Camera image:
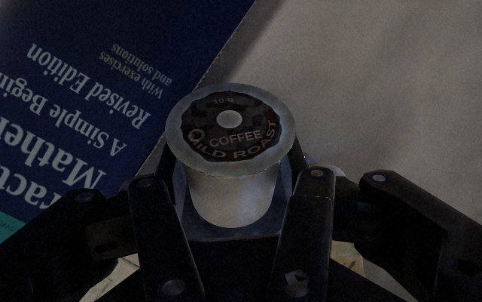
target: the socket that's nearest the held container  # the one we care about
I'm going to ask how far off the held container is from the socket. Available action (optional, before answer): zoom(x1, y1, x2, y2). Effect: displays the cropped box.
zoom(90, 0, 330, 240)
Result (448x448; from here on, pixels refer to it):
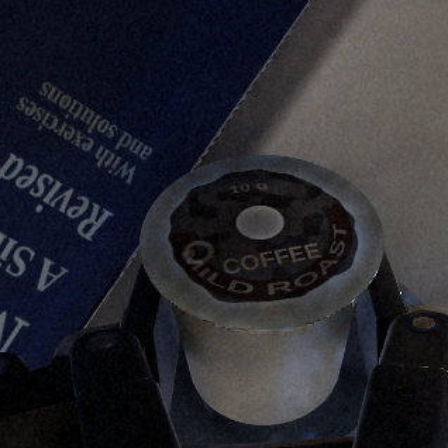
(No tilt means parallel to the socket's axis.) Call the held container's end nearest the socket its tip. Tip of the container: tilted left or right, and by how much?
Left by 4°
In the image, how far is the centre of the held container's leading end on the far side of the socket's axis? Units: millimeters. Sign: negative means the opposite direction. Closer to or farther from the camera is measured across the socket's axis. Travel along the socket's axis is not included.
0
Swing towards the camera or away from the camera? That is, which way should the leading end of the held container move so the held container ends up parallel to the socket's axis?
away
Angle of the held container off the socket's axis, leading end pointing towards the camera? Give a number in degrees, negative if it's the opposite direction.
2
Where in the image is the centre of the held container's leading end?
(265, 362)
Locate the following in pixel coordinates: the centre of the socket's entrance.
(289, 368)
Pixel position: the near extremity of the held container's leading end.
(271, 427)
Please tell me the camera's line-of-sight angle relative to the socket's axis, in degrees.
33°
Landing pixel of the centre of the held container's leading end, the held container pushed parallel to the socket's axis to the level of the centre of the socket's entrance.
(266, 371)
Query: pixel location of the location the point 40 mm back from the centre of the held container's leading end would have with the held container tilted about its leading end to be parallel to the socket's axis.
(251, 256)
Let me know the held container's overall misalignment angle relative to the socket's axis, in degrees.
4°
